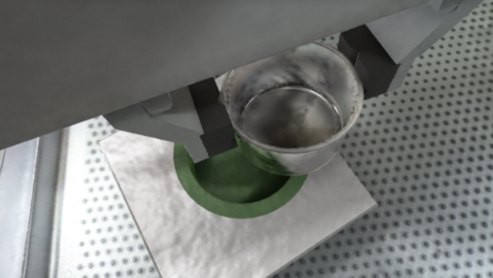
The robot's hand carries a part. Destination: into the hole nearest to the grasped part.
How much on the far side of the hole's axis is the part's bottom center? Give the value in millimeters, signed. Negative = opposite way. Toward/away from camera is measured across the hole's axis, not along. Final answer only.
+6.7

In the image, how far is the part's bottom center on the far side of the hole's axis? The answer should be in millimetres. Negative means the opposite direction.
+6.7

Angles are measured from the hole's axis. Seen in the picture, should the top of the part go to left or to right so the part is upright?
right

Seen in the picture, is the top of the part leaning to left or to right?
left

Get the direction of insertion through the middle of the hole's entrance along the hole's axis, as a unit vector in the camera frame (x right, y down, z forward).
[0.04, 0.37, 0.93]

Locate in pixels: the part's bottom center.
(288, 127)

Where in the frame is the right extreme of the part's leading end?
(342, 127)

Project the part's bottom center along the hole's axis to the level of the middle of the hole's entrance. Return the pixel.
(287, 132)

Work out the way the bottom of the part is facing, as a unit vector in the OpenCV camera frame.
[0.09, 0.46, 0.88]

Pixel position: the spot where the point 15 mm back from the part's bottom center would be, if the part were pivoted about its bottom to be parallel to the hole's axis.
(291, 108)

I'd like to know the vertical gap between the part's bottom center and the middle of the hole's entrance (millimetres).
4.6 mm

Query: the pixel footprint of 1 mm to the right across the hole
2.7

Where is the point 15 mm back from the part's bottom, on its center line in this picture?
(289, 104)

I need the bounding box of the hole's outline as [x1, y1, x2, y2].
[187, 98, 298, 203]

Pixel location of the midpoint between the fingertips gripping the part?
(288, 110)

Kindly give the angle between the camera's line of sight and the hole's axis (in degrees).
21°

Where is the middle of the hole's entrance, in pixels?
(242, 147)

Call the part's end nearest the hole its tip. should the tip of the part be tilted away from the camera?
yes

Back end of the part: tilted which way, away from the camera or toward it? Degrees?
Away from the camera, 5°
